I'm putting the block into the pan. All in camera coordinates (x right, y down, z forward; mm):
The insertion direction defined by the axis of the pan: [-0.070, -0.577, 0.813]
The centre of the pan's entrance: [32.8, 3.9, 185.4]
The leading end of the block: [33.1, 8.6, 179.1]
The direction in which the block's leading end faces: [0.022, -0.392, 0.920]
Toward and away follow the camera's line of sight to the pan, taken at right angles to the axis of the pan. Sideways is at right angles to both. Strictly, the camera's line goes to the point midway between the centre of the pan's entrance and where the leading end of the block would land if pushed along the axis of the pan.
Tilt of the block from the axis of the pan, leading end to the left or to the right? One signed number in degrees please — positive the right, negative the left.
0
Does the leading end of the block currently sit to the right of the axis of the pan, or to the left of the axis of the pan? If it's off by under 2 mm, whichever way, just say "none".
none
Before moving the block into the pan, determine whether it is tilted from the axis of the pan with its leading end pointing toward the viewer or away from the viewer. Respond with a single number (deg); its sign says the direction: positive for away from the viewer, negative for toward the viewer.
13
